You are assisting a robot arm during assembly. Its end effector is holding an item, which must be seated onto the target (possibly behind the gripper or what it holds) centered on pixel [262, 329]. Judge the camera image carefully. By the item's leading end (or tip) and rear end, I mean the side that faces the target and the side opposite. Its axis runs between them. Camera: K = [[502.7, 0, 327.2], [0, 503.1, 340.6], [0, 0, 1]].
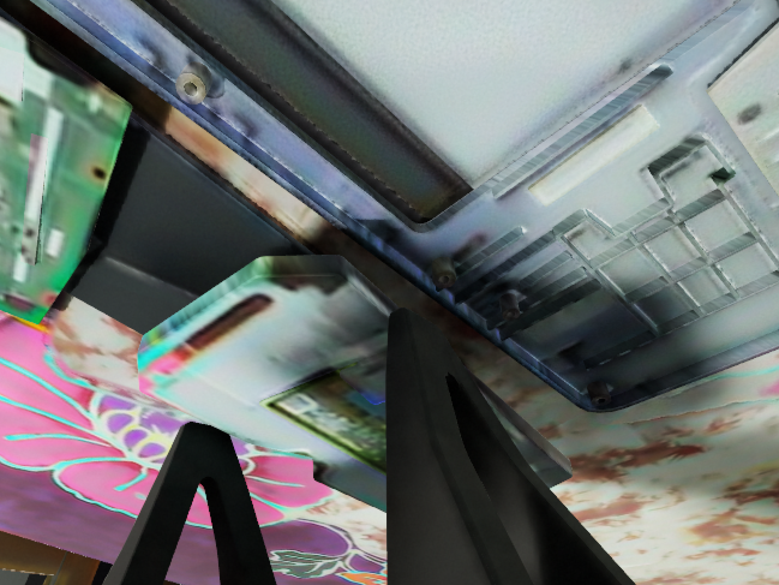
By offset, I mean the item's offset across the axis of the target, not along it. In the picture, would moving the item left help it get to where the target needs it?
Yes
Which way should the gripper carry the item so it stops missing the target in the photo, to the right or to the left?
It should carry it to the left.
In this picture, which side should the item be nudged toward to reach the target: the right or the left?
It should be nudged toward the left.
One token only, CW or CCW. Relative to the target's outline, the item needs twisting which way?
CCW
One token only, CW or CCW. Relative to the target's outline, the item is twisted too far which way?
CW
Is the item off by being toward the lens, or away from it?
Toward the lens, 5.6 mm.
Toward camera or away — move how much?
5.6 mm away from the camera.
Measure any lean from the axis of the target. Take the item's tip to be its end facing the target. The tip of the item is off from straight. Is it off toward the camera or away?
toward
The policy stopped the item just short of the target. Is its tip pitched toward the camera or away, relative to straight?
Its tip is pitched toward the camera.
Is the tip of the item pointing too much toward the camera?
Yes
